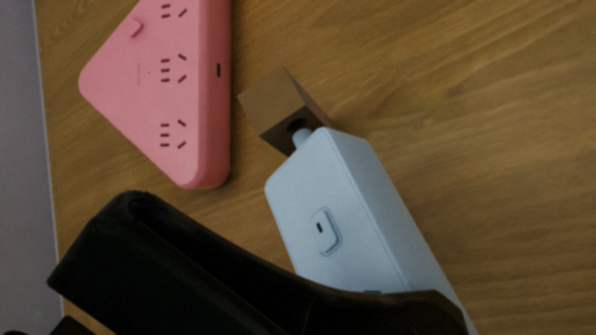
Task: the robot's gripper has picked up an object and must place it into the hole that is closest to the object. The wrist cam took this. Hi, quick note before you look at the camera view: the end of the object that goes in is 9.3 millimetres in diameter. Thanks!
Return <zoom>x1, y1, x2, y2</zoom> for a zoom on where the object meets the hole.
<zoom>260, 90, 360, 190</zoom>
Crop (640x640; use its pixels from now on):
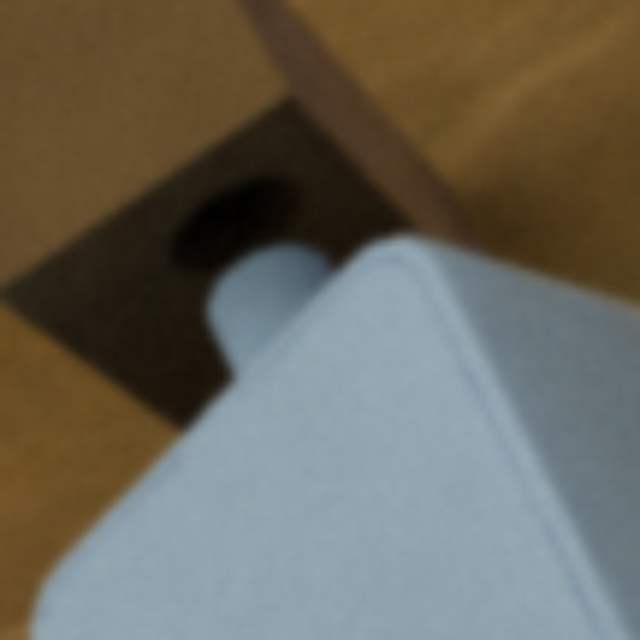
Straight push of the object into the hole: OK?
No. Swing the object's tail end 3.0 degrees to the right and 9.4 degrees away from the viewer, pivoting on its leading end. Move the object 4 mm toward the viewer. Then guide it straight in.
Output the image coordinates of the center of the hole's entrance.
(237, 225)
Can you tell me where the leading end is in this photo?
(266, 285)
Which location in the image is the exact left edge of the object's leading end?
(206, 316)
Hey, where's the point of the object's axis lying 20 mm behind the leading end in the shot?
(372, 510)
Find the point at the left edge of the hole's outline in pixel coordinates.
(170, 263)
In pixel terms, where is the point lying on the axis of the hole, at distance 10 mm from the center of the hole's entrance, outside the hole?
(301, 341)
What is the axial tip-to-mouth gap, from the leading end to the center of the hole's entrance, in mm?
3 mm
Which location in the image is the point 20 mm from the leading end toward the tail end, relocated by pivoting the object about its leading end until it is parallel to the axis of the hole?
(397, 521)
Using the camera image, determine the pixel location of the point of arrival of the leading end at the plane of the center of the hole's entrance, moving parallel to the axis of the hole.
(247, 251)
